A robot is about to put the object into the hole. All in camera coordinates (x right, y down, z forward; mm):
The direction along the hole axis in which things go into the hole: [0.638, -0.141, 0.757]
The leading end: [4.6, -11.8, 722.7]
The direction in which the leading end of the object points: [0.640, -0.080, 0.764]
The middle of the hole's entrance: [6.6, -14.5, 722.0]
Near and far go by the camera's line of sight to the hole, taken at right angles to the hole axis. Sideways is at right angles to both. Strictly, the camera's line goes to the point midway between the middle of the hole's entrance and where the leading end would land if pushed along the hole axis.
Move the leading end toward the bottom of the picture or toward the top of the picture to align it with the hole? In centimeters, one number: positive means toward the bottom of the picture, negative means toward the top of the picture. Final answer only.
-0.22
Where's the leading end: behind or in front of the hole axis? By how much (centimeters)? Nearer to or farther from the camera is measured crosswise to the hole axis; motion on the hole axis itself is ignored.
behind, 0.23 cm
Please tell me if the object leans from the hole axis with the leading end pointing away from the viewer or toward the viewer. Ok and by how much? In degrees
away, 1 degree
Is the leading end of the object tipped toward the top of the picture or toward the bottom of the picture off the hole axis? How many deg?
down, 3 degrees
